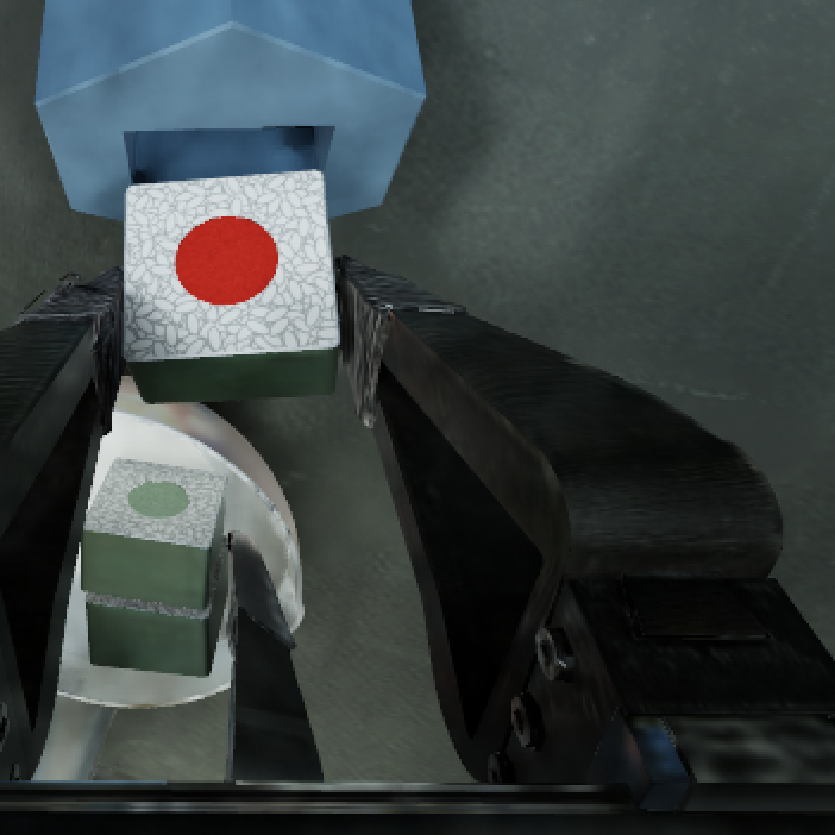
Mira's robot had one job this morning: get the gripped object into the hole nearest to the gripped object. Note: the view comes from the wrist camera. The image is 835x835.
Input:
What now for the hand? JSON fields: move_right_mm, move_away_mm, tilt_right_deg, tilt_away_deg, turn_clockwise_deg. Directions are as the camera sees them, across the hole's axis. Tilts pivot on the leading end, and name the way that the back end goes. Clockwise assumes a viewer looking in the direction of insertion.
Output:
{"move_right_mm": 0.3, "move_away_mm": -5.2, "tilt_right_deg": 0, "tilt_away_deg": 7, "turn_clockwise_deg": 5}

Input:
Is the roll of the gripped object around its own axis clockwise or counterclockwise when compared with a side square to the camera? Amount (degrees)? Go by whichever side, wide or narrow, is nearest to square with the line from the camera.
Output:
counterclockwise, 3°

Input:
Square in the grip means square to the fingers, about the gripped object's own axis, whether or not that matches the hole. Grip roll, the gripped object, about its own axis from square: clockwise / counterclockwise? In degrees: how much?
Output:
counterclockwise, 6°

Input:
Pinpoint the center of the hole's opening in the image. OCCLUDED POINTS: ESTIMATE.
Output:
x=227, y=161

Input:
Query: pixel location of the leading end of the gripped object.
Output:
x=227, y=208

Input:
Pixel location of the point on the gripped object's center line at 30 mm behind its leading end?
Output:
x=231, y=343

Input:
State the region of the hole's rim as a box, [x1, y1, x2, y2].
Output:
[122, 125, 335, 192]

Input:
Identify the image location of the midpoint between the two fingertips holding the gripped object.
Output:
x=229, y=277

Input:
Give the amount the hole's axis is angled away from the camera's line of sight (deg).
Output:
58°

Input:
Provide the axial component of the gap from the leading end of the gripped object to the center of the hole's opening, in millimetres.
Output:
8 mm

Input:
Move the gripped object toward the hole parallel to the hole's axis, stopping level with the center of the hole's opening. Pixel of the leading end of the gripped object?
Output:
x=226, y=174
